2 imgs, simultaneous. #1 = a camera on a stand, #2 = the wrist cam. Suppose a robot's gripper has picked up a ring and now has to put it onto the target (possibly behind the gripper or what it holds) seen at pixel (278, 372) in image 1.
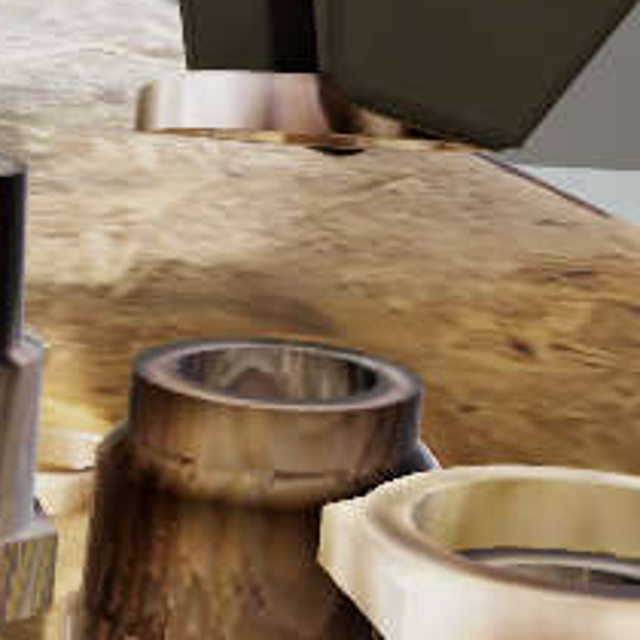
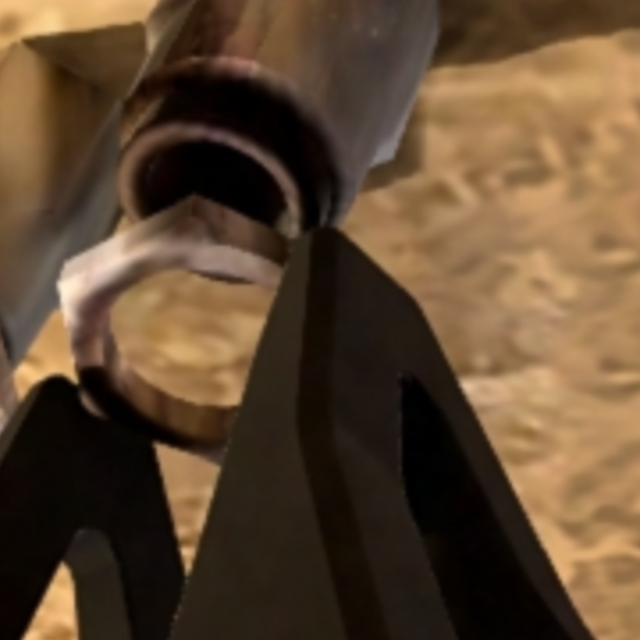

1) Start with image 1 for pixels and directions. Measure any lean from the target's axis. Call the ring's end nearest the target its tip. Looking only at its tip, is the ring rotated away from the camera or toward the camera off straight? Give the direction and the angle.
Toward the camera, 11°

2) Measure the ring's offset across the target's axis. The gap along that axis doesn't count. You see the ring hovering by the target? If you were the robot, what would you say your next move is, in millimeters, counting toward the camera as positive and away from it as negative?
+4 mm

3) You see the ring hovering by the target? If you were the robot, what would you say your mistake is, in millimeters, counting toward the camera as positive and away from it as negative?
-4 mm

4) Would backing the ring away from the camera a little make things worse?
Yes

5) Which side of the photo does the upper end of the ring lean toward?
The left.

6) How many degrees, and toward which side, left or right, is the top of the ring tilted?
2 degrees, left

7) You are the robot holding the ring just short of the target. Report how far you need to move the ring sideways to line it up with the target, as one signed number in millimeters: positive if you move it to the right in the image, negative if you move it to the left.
-2 mm

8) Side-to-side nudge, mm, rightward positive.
-2 mm

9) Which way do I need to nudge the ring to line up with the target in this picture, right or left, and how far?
Left, 2 mm
